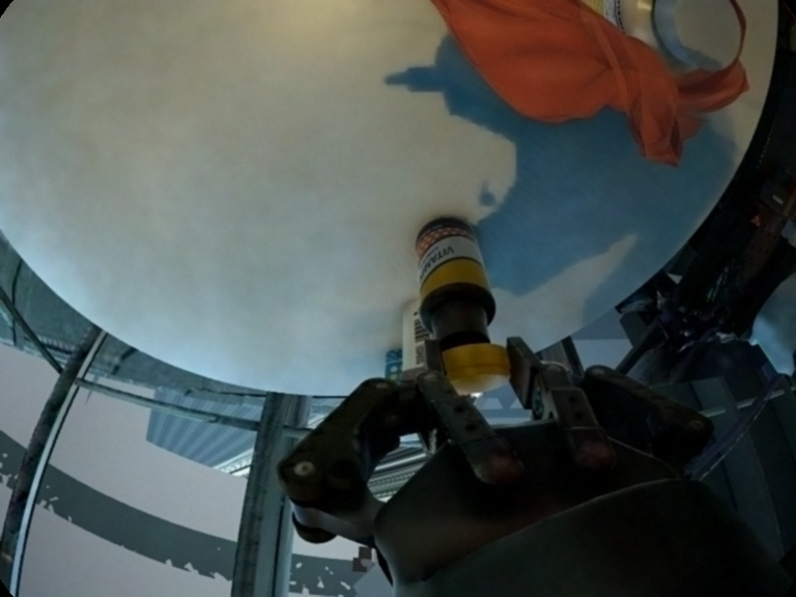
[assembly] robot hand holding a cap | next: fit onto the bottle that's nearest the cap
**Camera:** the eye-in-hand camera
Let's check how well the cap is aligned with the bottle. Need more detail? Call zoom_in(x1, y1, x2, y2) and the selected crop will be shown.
zoom_in(400, 280, 510, 390)
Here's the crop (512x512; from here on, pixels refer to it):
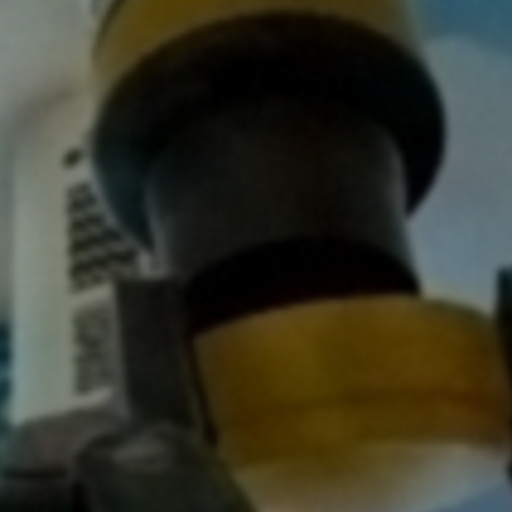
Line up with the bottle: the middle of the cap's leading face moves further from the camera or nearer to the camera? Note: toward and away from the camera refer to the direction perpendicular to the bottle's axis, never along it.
Further
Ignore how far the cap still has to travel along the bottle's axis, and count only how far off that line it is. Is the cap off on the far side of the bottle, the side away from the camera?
No
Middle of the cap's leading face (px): (328, 364)
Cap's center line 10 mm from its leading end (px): (339, 448)
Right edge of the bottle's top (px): (424, 301)
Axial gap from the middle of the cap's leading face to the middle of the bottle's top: 11 mm
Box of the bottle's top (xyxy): [162, 238, 422, 395]
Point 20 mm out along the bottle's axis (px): (312, 463)
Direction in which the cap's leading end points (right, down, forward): [-0.04, -0.86, 0.50]
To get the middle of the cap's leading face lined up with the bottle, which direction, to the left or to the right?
Left
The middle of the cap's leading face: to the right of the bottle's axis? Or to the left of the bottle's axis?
Right
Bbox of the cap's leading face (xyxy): [153, 296, 501, 420]
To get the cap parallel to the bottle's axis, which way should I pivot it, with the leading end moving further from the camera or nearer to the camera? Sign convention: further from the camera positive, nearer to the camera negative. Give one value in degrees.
15
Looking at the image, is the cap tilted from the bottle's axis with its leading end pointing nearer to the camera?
Yes
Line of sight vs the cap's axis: 71°
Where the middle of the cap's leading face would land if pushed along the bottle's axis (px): (317, 291)
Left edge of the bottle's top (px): (163, 341)
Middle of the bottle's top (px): (294, 321)
